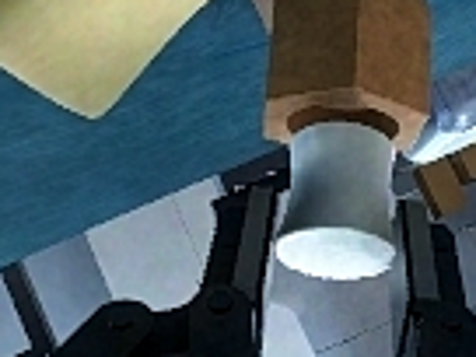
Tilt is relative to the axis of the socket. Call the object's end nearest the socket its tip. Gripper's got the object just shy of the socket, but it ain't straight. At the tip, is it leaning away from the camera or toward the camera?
Away
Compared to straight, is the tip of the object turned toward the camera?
No
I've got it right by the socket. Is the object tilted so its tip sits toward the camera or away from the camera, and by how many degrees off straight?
Tip away from the camera, 10°
